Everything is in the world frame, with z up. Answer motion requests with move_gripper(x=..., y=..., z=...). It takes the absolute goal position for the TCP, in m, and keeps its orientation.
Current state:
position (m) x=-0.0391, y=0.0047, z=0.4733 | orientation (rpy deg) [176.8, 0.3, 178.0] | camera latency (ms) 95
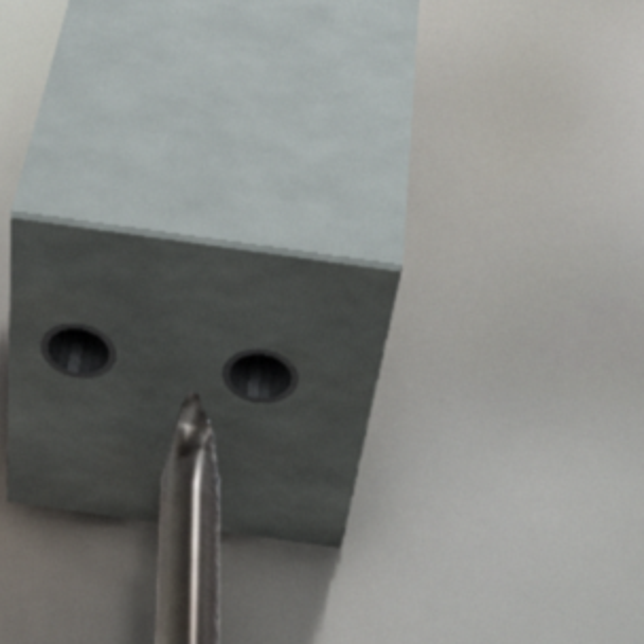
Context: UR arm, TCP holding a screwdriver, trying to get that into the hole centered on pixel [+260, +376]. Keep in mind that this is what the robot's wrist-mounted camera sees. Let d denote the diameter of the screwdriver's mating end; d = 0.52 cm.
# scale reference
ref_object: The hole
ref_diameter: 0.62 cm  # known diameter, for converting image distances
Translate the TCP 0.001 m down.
move_gripper(x=-0.0391, y=0.0047, z=0.4723)
